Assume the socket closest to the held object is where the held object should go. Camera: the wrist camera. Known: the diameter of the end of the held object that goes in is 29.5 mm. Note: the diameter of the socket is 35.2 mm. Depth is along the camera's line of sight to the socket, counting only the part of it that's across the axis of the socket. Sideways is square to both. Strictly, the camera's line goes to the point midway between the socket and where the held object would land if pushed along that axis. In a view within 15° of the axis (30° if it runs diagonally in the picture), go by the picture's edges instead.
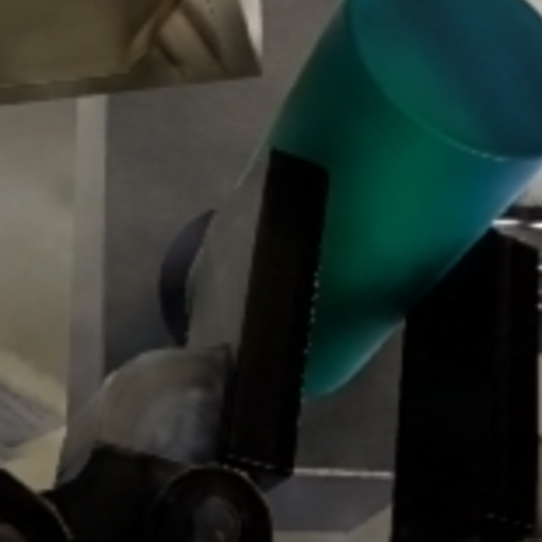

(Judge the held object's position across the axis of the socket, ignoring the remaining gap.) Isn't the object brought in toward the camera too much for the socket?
Yes

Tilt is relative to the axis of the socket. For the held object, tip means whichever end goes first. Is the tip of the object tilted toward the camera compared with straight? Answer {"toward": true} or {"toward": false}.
{"toward": true}
